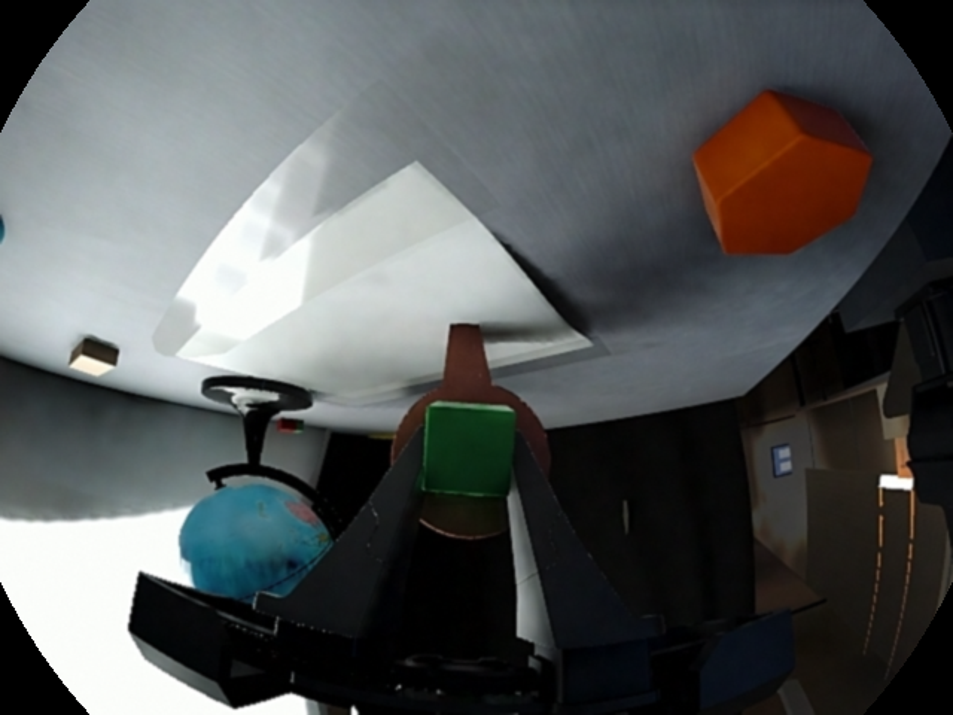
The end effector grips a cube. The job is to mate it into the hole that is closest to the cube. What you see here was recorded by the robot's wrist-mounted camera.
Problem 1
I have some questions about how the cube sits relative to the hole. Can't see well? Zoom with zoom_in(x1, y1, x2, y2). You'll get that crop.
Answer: zoom_in(380, 350, 550, 520)
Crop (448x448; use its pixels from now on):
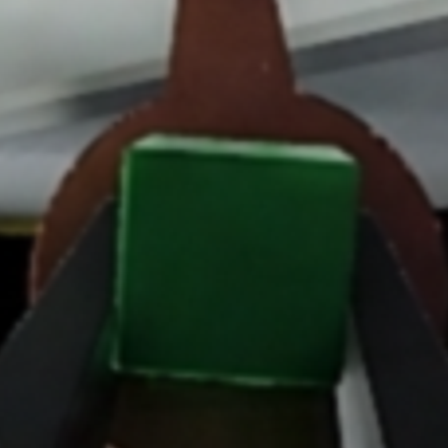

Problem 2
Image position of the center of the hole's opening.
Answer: [240, 288]

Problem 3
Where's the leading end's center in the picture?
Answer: [238, 235]

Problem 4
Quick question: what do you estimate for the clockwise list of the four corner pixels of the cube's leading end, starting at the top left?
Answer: [149, 134], [339, 147], [325, 331], [138, 318]

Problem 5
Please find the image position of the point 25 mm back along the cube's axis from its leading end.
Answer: [235, 267]

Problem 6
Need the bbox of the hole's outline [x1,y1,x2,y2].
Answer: [138, 186, 344, 388]

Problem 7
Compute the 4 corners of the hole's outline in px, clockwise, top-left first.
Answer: [138, 196], [332, 186], [344, 378], [146, 388]

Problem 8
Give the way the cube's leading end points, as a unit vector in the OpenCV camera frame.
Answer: [0.00, 0.07, 1.00]

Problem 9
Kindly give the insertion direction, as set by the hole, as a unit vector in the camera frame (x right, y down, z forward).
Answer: [-0.01, 0.30, 0.95]

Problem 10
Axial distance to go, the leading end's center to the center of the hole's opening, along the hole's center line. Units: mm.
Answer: Hard to tell from nearly end-on: probably 0 to 14 mm. A side view would settle it.

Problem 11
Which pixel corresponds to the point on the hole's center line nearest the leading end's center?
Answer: [240, 286]

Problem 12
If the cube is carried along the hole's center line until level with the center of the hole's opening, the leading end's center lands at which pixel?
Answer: [238, 239]

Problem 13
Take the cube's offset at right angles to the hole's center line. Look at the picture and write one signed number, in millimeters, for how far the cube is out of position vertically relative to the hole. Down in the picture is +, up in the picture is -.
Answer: -7.3 mm

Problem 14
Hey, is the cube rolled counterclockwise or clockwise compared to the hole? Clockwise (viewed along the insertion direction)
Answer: clockwise

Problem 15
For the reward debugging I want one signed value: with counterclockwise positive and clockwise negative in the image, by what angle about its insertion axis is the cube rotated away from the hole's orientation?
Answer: -7°

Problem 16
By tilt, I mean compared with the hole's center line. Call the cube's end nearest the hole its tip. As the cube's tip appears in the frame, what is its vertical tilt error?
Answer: Tip tilted up

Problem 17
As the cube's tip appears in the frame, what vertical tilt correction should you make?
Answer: Tip tilted down

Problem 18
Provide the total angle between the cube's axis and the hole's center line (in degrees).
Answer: 14 degrees
